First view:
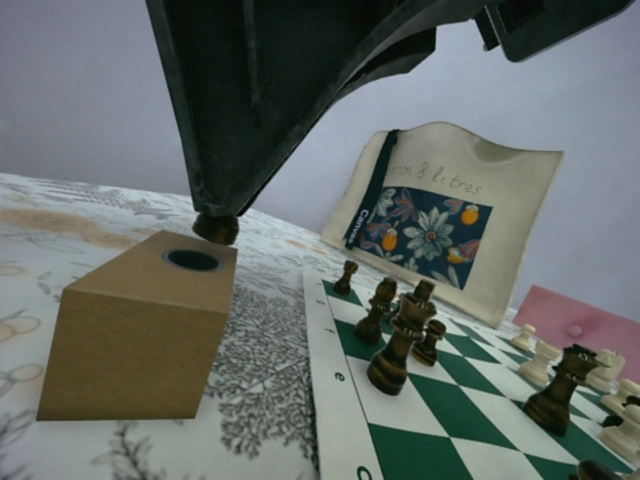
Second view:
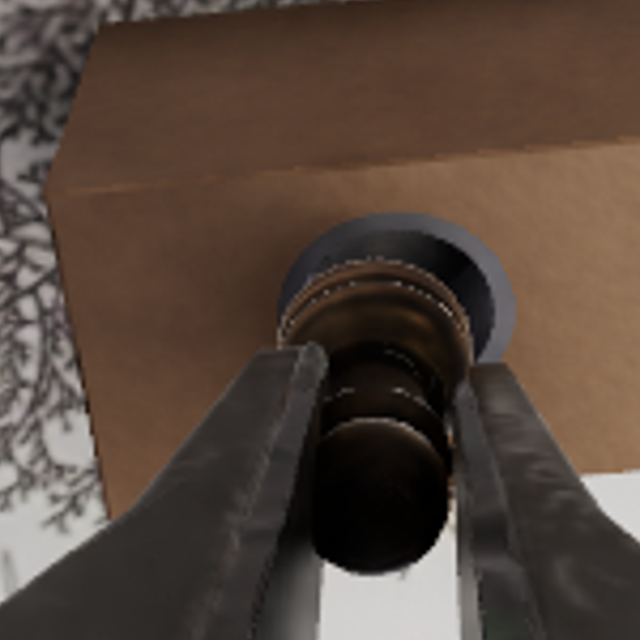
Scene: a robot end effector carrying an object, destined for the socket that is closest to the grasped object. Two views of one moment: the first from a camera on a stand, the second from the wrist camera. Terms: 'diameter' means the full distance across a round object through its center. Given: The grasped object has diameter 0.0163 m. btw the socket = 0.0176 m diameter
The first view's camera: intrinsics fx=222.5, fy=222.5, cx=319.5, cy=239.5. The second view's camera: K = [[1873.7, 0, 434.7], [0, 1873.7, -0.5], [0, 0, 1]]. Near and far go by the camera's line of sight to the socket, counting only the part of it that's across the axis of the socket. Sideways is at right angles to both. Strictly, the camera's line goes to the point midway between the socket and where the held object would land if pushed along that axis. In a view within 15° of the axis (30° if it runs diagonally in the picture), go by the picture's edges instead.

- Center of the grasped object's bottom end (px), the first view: (213, 236)
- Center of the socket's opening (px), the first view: (194, 259)
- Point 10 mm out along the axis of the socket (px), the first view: (201, 235)
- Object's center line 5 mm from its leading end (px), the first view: (218, 225)
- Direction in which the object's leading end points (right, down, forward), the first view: [-0.46, 0.88, 0.10]
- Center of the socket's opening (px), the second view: (396, 315)
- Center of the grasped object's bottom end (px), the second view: (374, 347)
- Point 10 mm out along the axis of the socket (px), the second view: (397, 379)
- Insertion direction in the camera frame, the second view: [-0.03, -0.40, 0.92]
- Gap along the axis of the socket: 11 mm
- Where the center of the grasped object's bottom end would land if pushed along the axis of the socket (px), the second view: (374, 280)
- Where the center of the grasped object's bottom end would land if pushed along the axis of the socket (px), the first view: (205, 260)

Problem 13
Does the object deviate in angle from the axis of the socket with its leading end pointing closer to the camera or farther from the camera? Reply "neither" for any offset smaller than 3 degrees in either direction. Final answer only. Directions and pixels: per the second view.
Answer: Farther

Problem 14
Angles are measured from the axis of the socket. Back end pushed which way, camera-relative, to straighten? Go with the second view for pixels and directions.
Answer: Away from the camera.

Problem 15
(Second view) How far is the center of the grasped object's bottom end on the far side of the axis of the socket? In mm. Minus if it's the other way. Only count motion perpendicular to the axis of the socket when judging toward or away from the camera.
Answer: -4

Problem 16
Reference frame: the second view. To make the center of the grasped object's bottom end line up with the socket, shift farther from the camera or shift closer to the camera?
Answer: Farther
